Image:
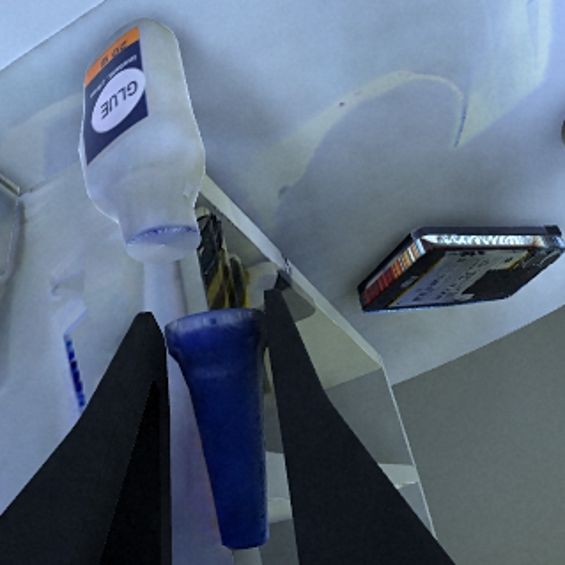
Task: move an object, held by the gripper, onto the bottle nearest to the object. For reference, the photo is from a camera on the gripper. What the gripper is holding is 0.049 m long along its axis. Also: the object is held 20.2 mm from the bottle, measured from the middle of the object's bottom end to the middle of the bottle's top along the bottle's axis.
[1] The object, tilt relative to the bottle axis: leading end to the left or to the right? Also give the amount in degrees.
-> 2° right
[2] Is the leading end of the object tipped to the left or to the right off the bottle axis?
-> Right
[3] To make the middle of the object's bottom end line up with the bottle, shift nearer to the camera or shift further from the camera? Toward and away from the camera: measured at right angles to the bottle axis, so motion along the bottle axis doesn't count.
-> Nearer
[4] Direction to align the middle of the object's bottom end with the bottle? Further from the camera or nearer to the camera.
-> Nearer
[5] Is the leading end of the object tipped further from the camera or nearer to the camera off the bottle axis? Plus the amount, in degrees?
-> 9° nearer
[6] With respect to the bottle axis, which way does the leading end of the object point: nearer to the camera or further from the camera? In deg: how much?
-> 9° nearer
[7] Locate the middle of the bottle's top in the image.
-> (163, 245)
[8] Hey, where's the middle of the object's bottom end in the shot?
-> (215, 322)
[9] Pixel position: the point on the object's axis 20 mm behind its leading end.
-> (228, 411)
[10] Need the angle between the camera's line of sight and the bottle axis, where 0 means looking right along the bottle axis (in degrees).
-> 58
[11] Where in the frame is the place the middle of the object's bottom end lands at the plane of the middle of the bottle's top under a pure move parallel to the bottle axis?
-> (200, 246)
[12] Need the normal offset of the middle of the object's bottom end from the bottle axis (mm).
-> 9
